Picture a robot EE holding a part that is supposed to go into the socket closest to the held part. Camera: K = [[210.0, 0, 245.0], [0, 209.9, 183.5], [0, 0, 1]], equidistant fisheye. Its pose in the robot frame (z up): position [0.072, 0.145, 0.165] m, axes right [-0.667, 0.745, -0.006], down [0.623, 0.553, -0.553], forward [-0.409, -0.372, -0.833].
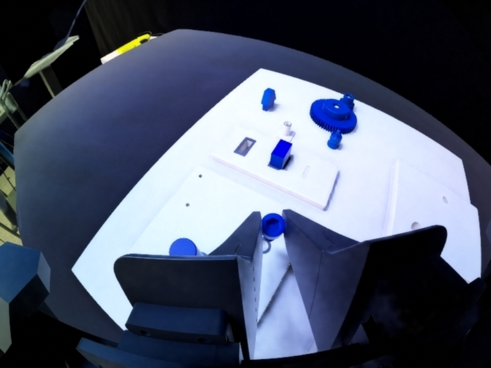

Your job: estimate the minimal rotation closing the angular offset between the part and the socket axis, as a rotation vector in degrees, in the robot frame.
[4, -8, 0]
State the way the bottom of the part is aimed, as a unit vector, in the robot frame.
[-0.14, -0.07, -0.99]
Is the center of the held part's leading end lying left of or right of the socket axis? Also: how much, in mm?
3.1 mm right
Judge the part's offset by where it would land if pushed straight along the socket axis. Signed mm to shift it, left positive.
3.1 mm
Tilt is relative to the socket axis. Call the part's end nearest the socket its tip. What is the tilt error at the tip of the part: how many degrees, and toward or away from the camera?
9° away from the camera
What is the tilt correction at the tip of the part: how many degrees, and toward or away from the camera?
9° toward the camera
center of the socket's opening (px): [262, 245]
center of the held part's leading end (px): [269, 235]
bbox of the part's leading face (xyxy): [263, 229, 276, 241]
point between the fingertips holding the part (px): [269, 219]
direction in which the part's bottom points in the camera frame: [0.05, 0.42, 0.90]
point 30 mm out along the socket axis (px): [265, 231]
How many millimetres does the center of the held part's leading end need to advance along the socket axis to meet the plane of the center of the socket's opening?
Hard to tell at this size: roughly 18 to 35 mm. A closer look would settle it.
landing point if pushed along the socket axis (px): [266, 246]
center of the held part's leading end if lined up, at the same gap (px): [264, 234]
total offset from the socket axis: 3.1 mm
